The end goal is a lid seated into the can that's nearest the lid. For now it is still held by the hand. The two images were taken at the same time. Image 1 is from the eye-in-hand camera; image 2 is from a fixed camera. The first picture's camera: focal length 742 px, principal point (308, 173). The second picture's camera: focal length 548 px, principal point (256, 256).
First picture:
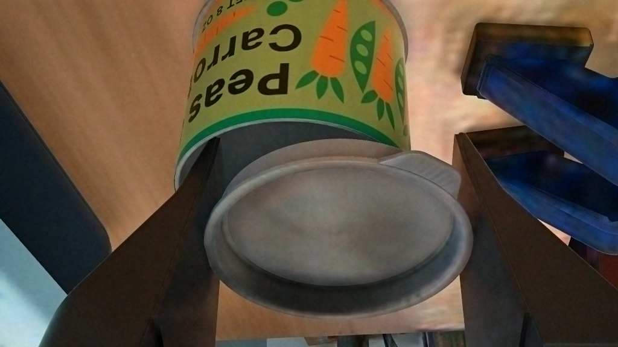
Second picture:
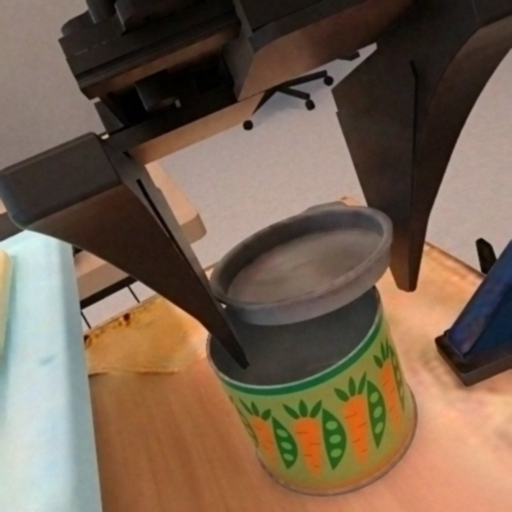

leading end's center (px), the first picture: (337, 220)
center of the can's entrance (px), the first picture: (293, 194)
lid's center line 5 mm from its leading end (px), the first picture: (337, 235)
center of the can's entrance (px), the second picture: (290, 318)
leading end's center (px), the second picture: (306, 273)
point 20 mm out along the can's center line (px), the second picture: (271, 273)
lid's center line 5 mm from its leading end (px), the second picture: (301, 261)
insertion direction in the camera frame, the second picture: [0.34, 0.80, 0.49]
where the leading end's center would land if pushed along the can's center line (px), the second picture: (315, 298)
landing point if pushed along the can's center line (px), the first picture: (337, 184)
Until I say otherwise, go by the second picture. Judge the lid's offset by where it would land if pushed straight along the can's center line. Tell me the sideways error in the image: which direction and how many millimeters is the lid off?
Right, 11.0 mm
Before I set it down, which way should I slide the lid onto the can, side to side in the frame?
Left
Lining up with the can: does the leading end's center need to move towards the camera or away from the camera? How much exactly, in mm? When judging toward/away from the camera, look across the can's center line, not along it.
towards, 6.1 mm
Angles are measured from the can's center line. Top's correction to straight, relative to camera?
6° toward the camera.
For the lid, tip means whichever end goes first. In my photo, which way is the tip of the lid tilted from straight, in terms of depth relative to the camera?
Toward the camera
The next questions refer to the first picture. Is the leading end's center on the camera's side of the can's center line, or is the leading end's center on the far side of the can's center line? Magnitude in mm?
camera's side, 5.4 mm
